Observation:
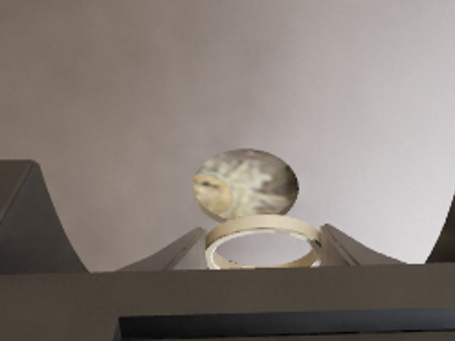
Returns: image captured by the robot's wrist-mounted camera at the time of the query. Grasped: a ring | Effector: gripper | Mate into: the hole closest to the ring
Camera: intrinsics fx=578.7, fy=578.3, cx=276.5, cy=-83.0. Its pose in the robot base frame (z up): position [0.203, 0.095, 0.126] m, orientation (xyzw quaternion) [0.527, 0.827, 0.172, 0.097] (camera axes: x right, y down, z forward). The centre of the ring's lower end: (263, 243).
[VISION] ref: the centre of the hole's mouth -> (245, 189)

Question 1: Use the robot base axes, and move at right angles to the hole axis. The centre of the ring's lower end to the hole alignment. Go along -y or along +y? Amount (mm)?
4 mm -y
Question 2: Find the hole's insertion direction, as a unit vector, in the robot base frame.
[0.00, 0.00, -1.00]
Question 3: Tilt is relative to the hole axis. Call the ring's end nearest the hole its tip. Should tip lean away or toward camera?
away
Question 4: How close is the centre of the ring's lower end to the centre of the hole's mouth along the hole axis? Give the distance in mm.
19 mm
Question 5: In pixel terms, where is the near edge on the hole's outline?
(246, 148)
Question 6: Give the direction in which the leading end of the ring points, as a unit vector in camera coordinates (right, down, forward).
[-0.03, -0.60, 0.80]
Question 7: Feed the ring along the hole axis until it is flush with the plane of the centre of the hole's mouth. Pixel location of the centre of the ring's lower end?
(263, 182)
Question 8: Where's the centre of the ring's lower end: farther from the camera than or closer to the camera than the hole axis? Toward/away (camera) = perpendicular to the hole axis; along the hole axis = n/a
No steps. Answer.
closer
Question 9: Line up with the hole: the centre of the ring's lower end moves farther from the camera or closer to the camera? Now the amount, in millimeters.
3 mm farther
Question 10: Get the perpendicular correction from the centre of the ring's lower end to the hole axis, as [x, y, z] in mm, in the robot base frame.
[4.5, -3.6, 0.0]
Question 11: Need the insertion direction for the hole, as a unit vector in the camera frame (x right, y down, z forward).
[-0.02, -0.39, 0.92]
